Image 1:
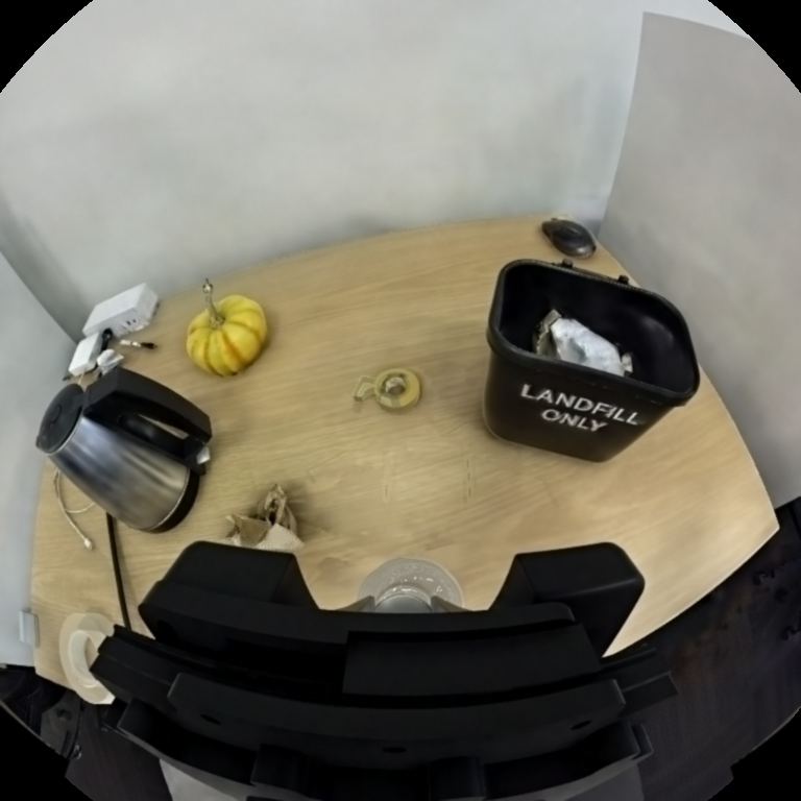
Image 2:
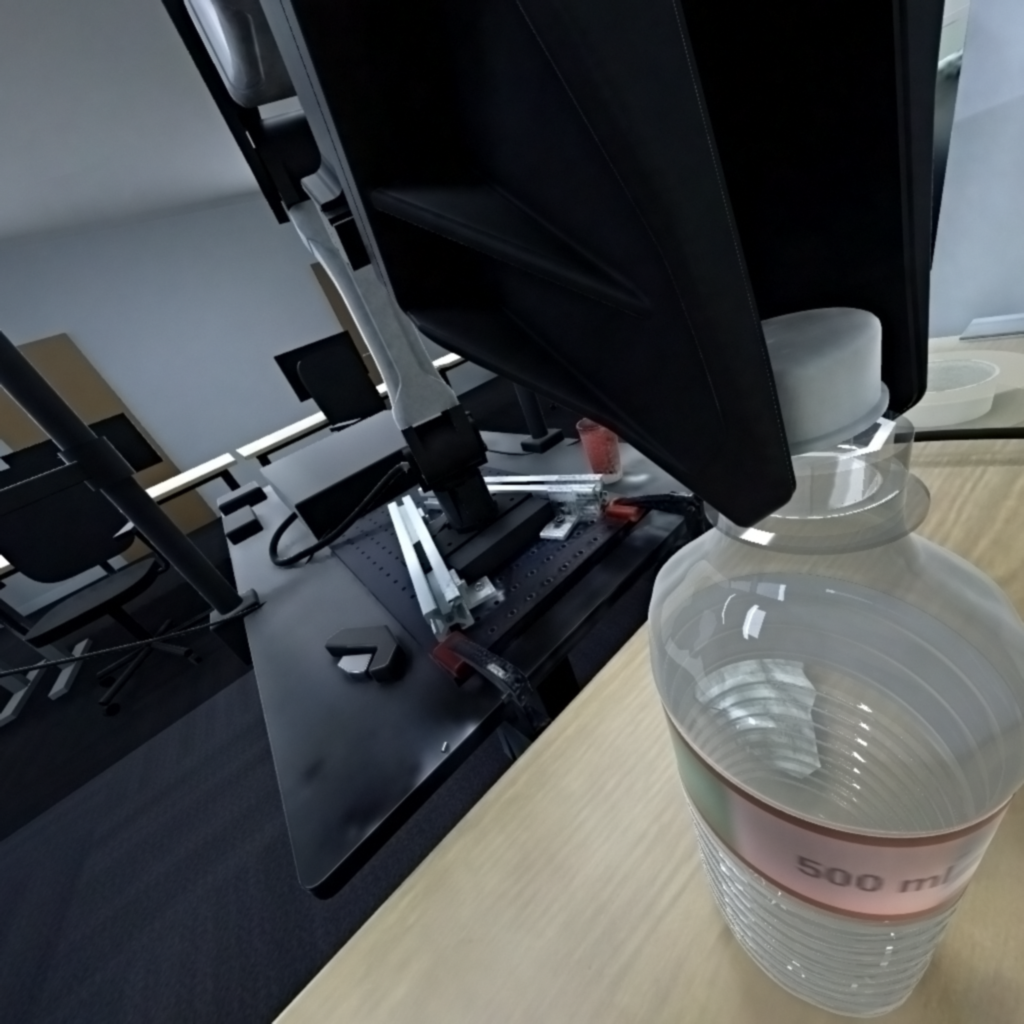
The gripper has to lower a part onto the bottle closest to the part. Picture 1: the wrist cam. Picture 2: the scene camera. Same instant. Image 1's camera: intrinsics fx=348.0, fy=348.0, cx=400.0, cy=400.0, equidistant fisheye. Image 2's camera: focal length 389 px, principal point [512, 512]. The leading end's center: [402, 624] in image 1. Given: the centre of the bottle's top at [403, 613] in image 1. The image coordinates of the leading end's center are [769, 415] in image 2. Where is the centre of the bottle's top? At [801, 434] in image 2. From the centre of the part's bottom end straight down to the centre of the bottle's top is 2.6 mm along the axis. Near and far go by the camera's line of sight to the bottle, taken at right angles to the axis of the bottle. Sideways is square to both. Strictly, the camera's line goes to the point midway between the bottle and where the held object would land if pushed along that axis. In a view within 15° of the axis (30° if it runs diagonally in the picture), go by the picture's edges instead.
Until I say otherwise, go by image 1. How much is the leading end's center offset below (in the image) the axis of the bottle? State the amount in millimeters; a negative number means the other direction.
5.2
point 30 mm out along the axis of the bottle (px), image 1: [396, 617]
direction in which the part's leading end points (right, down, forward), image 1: [0.01, 0.53, 0.85]
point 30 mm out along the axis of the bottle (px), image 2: [803, 213]
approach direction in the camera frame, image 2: [0.33, 0.82, 0.46]
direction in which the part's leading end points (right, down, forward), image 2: [0.40, 0.79, 0.47]
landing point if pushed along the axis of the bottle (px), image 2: [770, 429]
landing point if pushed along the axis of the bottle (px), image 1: [402, 624]
